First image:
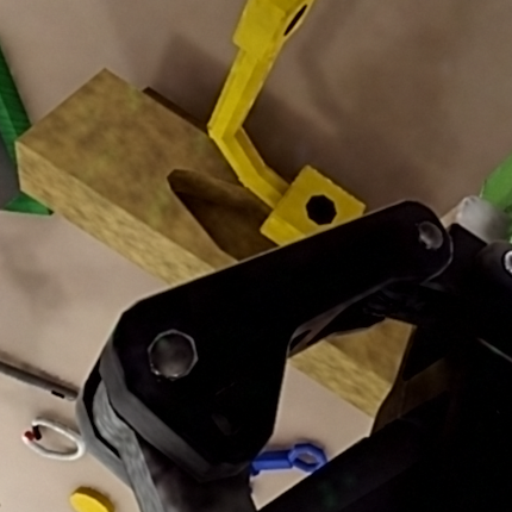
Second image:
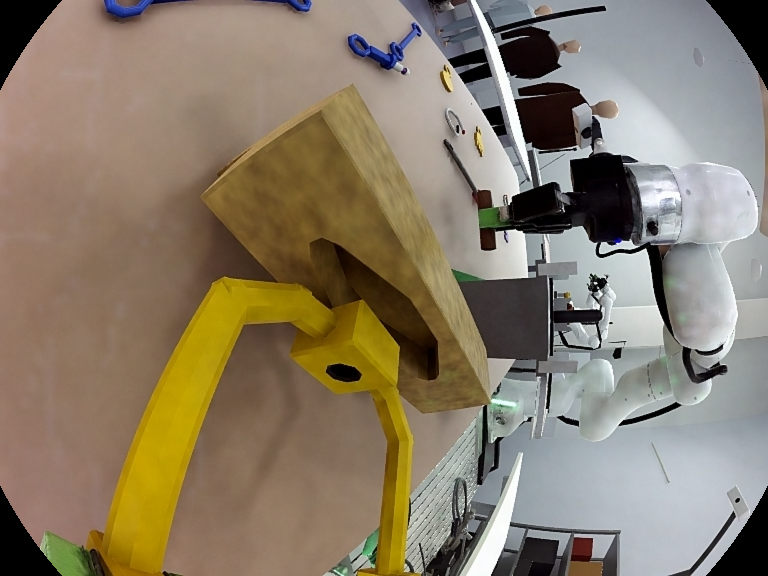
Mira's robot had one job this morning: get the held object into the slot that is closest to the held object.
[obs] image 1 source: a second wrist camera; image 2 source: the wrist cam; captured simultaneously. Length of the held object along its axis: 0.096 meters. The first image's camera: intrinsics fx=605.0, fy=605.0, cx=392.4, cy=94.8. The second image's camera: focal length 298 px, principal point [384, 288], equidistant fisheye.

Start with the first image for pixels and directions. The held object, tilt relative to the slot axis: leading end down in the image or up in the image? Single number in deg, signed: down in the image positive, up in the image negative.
-2.7

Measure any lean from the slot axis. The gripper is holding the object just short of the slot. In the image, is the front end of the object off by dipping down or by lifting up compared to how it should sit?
up

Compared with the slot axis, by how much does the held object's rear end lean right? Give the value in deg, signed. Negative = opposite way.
2.3

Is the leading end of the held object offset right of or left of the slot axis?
right

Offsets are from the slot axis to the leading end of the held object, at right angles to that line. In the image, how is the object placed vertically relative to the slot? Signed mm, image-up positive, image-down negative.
+5.6 mm
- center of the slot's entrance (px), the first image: [271, 239]
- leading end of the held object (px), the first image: [306, 226]
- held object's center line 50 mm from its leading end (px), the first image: [360, 167]
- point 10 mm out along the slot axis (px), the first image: [278, 227]
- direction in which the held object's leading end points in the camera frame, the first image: [-0.43, 0.51, 0.74]
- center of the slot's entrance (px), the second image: [389, 330]
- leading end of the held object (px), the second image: [351, 331]
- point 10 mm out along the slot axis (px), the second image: [387, 355]
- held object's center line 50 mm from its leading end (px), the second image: [323, 485]
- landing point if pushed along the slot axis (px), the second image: [353, 323]
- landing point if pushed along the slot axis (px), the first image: [303, 230]

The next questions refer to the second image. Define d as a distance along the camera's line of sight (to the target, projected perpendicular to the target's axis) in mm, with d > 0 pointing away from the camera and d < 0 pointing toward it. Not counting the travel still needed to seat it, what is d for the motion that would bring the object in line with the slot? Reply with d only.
1.0

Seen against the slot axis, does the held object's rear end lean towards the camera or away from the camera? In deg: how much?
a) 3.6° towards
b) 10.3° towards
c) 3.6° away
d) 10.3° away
a
